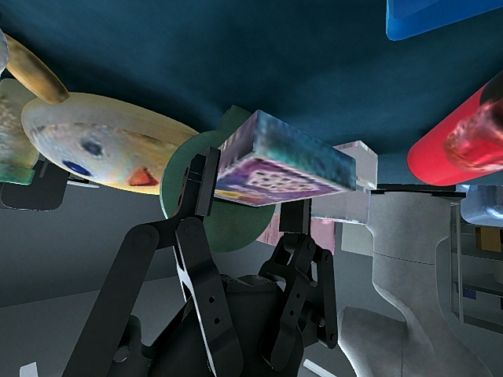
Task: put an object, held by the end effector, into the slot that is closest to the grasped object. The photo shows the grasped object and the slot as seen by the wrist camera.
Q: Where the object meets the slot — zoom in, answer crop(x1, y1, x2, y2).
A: crop(140, 60, 360, 280)
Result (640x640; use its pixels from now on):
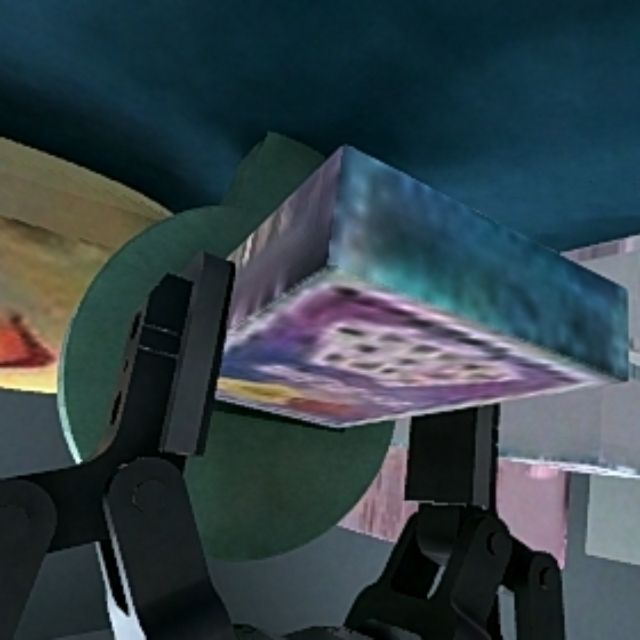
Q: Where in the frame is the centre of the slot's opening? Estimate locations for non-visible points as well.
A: [259, 379]
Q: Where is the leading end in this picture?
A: [256, 379]
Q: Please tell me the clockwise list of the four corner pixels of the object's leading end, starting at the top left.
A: [162, 321], [344, 375], [338, 429], [148, 384]
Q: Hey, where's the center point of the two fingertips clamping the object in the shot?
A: [344, 328]
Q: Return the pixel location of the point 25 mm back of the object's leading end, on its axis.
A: [296, 363]
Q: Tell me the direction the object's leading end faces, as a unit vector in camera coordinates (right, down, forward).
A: [-0.52, 0.17, 0.84]
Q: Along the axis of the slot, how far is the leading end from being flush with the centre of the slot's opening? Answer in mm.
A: 4.0 mm
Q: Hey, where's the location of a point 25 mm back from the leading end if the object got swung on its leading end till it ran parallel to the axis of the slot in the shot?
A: [294, 373]
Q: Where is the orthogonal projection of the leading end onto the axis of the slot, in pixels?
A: [264, 379]
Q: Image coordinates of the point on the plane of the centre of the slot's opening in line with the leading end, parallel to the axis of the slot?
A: [251, 380]
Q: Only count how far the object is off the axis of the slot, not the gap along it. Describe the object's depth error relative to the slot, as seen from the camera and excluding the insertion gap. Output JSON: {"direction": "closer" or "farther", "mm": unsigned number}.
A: {"direction": "closer", "mm": 2.6}
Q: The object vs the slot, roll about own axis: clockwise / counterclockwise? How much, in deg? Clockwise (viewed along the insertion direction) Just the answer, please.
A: 3° clockwise
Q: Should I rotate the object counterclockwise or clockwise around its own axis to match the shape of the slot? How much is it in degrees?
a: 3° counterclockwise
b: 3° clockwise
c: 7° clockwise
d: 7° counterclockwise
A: a
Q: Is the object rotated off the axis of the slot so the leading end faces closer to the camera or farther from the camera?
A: Closer
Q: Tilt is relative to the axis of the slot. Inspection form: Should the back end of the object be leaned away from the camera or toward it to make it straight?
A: The back end should be leaned 3° toward the camera.
